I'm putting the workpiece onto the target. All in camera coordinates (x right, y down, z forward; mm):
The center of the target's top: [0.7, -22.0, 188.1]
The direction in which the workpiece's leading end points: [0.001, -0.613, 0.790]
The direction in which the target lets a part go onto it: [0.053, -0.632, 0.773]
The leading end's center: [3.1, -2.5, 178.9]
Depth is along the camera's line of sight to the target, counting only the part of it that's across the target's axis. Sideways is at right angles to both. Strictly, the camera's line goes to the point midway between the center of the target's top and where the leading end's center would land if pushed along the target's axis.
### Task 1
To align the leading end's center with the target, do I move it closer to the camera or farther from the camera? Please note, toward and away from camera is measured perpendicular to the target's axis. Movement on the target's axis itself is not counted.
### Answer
closer
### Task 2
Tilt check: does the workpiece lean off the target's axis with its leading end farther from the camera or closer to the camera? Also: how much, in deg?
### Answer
2 degrees farther
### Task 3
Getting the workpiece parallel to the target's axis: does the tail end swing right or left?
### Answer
left
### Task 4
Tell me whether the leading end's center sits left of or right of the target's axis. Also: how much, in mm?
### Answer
4.0 mm right
